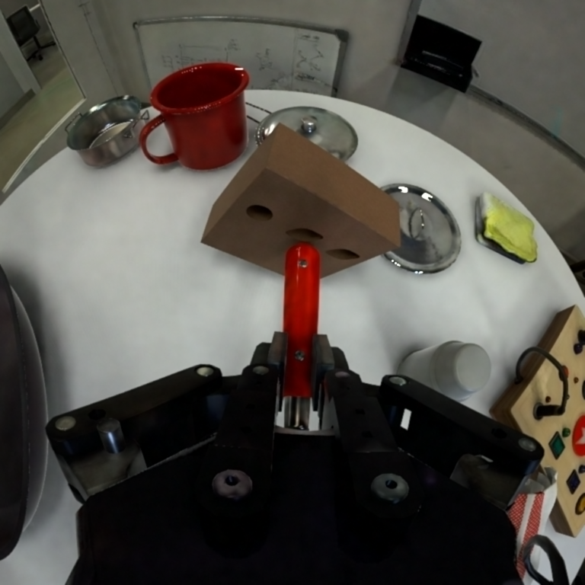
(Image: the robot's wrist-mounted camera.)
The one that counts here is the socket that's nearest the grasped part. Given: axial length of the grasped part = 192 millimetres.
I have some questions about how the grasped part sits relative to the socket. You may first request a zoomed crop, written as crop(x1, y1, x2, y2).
crop(210, 210, 360, 360)
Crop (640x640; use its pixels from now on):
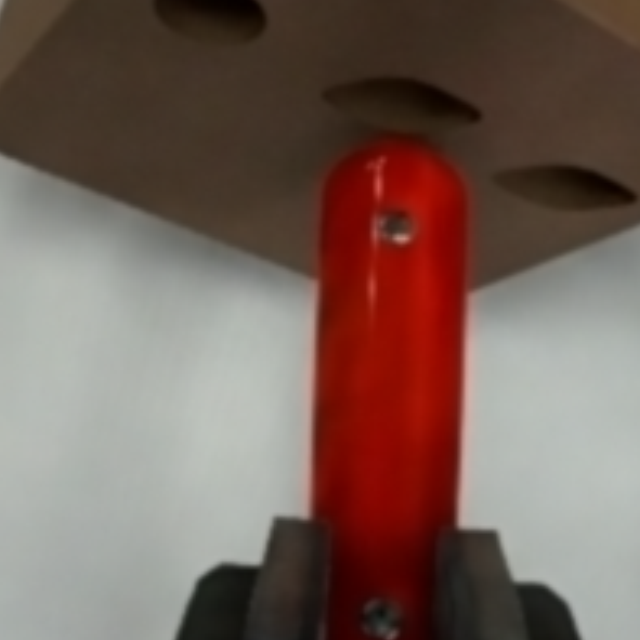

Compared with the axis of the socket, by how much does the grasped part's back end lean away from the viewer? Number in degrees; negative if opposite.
-6

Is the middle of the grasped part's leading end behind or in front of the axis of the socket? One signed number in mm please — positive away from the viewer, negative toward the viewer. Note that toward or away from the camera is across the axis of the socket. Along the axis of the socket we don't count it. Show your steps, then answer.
Leading end at (397, 147), socket at (401, 105)
Gap along the axis ≈ 1.4 mm
Pushed straight in, it lands at (398, 138)
Its miss has a component of 33.5 px away from the viewer
Scale that way ≈ 3.81 px/mm
Offset = 33.5 / 3.81 = 8.8 mm
=> 8.8

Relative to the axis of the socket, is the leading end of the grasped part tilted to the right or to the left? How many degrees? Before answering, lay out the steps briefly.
Leading end at (397, 147)
50 mm back along its center line: (384, 493)
If it were straight, that would be at (342, 502)
The difference has a component of 39.6 px to the right
At about 8.32 px/mm, that's 39.6 / 8.32 = 4.8 mm
Its back end leans asin(4.8 / 50) = 6° that way, so its leading end points to the left
=> 6 degrees left

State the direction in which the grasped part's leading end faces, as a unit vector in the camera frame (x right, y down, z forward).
[0.05, -0.89, 0.45]

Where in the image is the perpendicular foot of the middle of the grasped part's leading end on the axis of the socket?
(400, 114)

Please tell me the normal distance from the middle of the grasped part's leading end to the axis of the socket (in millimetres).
8.8
